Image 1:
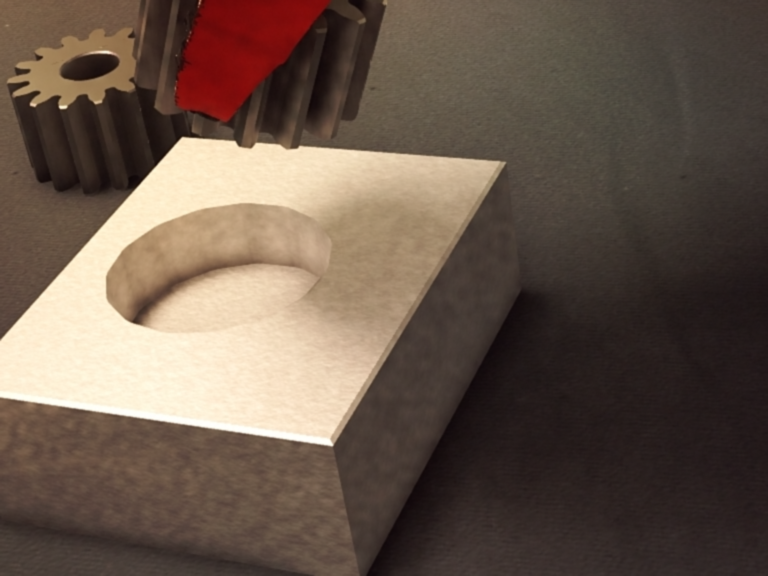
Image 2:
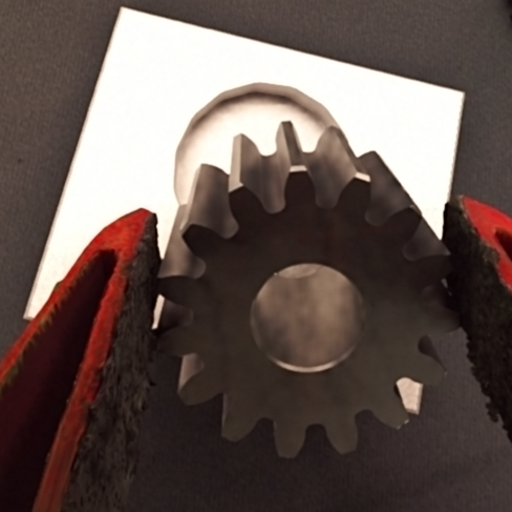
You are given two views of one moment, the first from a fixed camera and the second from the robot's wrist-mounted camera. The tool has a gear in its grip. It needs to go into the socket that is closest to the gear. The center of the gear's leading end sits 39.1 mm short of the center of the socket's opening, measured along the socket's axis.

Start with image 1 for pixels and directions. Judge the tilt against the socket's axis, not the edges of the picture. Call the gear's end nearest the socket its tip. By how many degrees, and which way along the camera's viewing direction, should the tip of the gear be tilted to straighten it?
10° toward the camera

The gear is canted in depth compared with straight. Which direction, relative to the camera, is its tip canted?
Away from the camera

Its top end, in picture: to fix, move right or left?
left

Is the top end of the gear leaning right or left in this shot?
Right.

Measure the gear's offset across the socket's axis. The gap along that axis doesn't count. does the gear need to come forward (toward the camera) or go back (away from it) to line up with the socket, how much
back, 3 mm

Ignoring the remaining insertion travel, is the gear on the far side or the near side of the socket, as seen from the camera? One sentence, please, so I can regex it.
It is on the near side.

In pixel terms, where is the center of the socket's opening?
(218, 264)

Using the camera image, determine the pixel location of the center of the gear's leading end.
(246, 80)

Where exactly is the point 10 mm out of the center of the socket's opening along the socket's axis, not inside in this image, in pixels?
(208, 222)

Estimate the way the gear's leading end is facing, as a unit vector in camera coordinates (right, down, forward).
[-0.22, 0.74, 0.63]

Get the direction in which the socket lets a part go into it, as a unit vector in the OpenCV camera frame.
[0.14, 0.82, 0.56]

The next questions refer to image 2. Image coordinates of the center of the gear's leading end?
(293, 236)

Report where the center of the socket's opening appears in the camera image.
(264, 172)

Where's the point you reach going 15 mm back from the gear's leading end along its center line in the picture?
(301, 279)

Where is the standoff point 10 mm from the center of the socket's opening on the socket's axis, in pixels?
(268, 169)

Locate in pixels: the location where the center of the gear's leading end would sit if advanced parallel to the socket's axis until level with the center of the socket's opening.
(272, 227)

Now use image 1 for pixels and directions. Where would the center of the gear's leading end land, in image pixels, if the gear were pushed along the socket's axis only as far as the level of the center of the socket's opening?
(284, 257)

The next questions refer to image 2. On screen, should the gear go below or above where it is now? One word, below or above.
above

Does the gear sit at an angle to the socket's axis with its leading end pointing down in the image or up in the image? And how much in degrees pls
22 degrees up
